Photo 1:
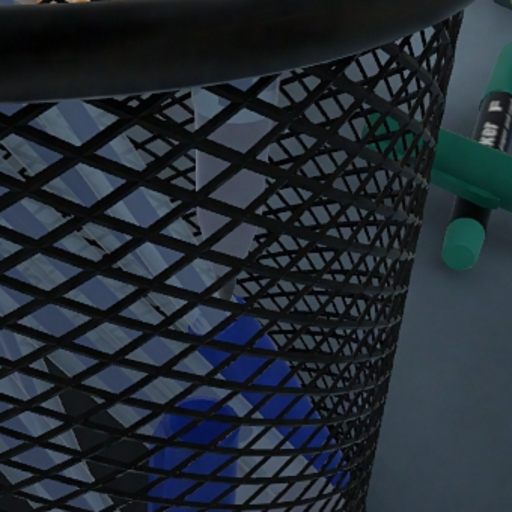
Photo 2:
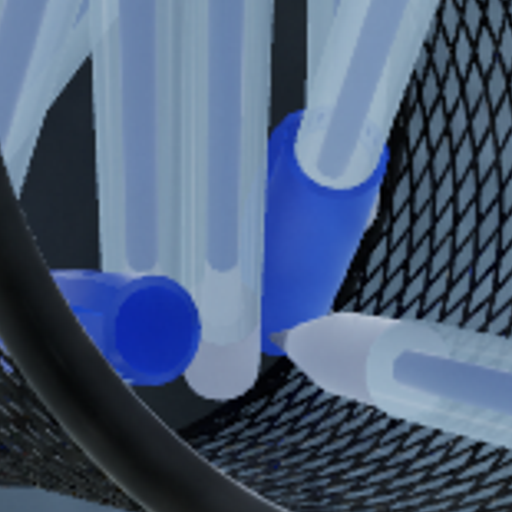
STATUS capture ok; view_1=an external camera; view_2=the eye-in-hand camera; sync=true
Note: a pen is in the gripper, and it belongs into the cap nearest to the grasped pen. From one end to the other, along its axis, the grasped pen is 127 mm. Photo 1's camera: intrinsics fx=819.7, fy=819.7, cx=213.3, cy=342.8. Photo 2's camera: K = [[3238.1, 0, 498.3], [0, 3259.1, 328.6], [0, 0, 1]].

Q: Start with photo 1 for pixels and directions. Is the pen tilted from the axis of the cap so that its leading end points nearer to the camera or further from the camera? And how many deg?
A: 6° further

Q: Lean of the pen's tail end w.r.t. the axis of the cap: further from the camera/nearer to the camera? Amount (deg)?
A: 6° nearer

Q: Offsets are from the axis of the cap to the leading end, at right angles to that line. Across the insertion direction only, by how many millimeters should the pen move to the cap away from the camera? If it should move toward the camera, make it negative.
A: -2 mm

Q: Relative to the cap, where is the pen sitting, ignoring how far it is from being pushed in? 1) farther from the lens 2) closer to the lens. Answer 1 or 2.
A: 1
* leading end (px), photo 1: (224, 309)
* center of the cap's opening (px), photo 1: (200, 421)
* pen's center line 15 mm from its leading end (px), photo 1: (230, 195)
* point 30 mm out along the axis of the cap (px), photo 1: (207, 197)
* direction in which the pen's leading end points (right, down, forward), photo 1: [-0.03, 0.70, 0.71]
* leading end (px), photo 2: (272, 336)
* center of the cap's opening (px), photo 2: (153, 330)
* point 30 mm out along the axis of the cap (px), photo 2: (330, 341)
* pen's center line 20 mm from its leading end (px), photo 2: (380, 362)
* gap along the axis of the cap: 15 mm
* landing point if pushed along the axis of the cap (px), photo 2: (187, 331)
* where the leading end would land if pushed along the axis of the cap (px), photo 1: (219, 408)
